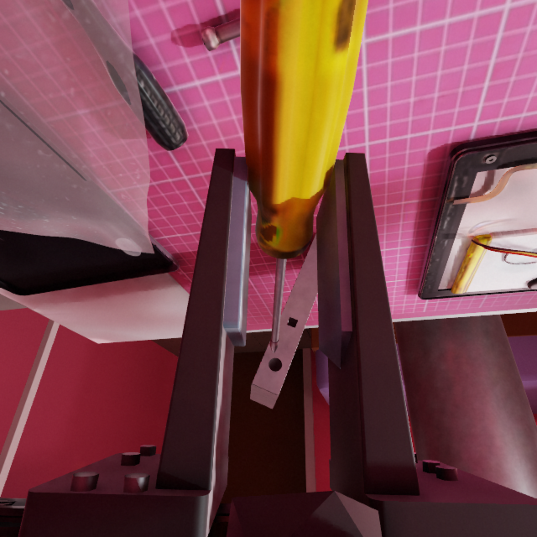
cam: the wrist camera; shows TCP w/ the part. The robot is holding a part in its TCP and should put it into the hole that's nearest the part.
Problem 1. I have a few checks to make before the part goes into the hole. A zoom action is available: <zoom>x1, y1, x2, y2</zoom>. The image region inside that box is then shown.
<zoom>220, 310, 320, 410</zoom>
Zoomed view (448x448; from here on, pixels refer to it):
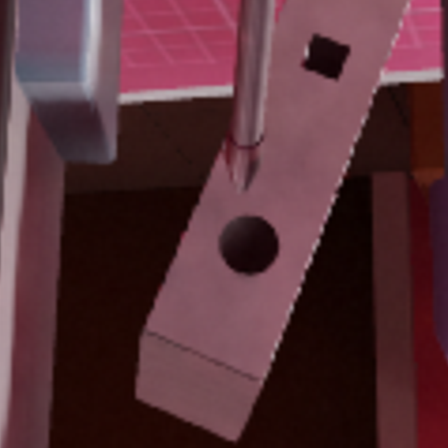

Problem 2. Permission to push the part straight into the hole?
No. Swing the part's tail end 3 deg to the right, pivoting on its leading end. Shift the part 3 mm to the right and 2 mm toward the viewer. Then push it straight in.
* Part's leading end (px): (241, 184)
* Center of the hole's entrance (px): (249, 244)
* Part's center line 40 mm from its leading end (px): (252, 40)
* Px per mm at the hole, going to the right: 8.1
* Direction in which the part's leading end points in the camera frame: [-0.01, 0.54, 0.84]
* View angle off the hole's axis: 16 deg
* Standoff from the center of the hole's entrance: 16 mm
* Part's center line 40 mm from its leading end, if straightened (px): (274, 54)
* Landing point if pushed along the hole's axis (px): (232, 223)
